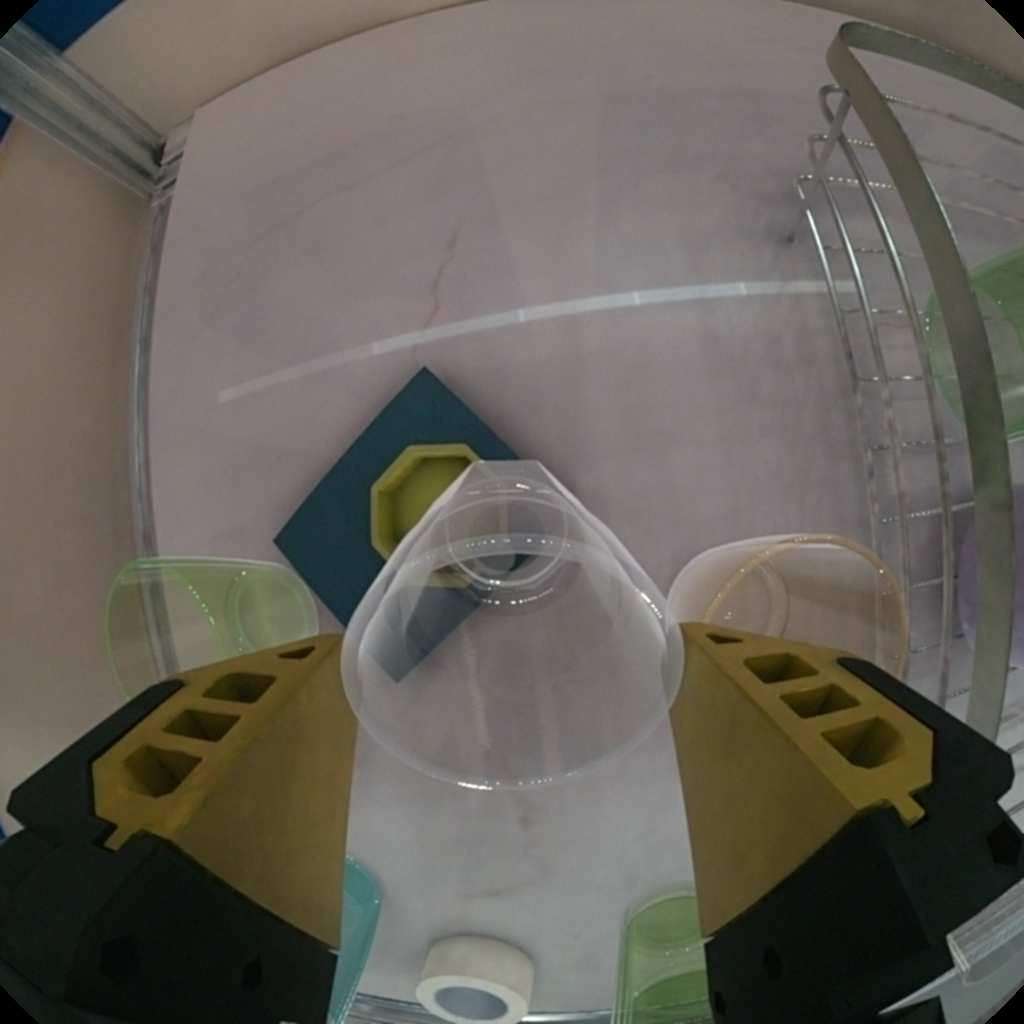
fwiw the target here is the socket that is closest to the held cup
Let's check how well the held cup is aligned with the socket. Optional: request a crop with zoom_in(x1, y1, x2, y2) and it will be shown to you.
zoom_in(220, 250, 710, 740)
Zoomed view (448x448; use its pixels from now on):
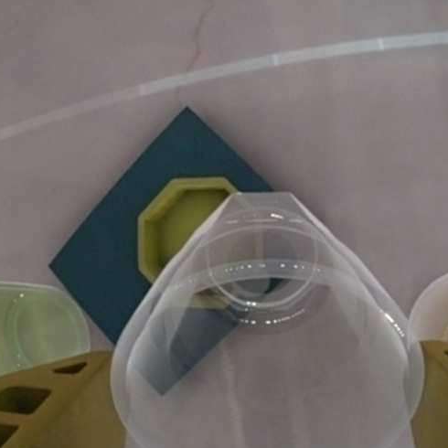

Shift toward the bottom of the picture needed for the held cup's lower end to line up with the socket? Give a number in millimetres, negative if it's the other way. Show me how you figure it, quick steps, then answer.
Leading end at x=261, y=254, socket at x=197, y=243
Gap along the axis ≈ 28.5 mm
Pushed straight in, it lands at x=271, y=251
Its miss has a component of 8.1 px toward the bottom of the picture
Scale that way ≈ 2.44 px/mm
Offset = 8.1 / 2.44 = 3.3 mm
So: -3.3

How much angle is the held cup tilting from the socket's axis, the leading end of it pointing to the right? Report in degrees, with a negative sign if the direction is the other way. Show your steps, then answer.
Leading end at x=261, y=254
50 mm back along its center line: x=265, y=341
If it were straight, that would be at x=231, y=263
The difference has a component of 31.3 px to the right
At about 4.24 px/mm, that's 31.3 / 4.24 = 7.4 mm
Its back end leans asin(7.4 / 50) = 9° that way, so its leading end points to the left
So: -9

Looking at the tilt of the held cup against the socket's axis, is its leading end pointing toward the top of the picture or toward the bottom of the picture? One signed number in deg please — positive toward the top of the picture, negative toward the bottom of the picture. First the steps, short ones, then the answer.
Leading end at x=261, y=254
50 mm back along its center line: x=265, y=341
If it were straight, that would be at x=231, y=263
The difference has a component of 80.6 px toward the bottom of the picture
At about 4.23 px/mm, that's 80.6 / 4.23 = 19.1 mm
Its back end leans asin(19.1 / 50) = 22° that way, so its leading end points toward the top of the picture
So: 22

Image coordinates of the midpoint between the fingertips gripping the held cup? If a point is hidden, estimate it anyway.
x=267, y=361

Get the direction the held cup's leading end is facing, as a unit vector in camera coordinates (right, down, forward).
[-0.03, -0.39, 0.92]

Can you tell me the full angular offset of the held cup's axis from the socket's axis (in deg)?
24°
